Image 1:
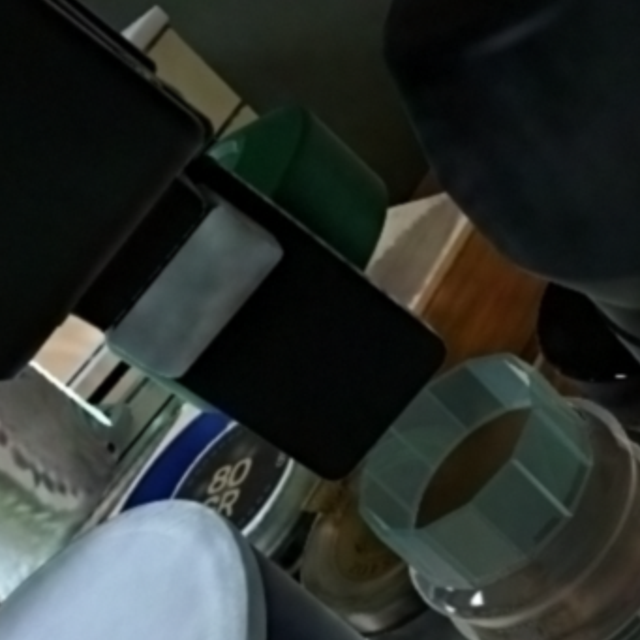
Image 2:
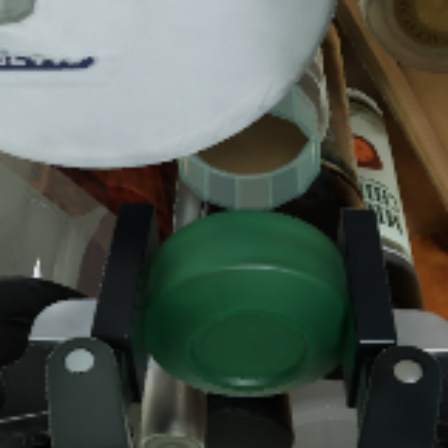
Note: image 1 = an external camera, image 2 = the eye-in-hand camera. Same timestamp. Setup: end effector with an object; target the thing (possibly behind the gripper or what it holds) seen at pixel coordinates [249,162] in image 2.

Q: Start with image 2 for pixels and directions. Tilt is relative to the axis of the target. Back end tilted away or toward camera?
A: toward

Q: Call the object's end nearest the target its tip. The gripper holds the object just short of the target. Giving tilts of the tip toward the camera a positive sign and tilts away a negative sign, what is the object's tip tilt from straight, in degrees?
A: -5°

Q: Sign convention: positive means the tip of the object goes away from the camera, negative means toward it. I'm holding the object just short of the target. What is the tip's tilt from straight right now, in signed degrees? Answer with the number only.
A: 5
